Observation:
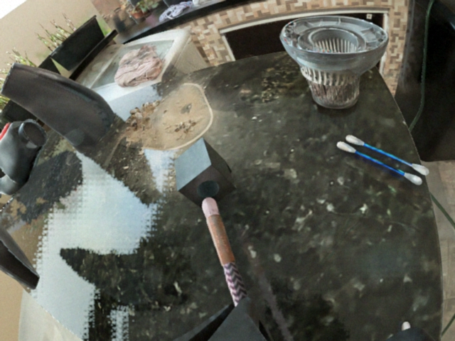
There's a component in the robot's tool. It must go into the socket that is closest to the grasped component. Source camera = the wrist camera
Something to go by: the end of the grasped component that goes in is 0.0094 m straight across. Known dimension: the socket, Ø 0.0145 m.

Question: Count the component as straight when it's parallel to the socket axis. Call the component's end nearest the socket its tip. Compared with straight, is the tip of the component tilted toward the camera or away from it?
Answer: The tip is tilted 10° toward the camera.
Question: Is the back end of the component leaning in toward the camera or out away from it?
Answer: away
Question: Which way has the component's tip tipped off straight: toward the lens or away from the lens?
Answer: Toward the lens, by 10°.
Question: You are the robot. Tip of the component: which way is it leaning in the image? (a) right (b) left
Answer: b
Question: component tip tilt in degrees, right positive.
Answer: -2
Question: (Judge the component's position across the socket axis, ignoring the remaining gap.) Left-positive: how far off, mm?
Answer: 2 mm
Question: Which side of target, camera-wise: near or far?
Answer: Far.
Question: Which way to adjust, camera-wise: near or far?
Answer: Near.
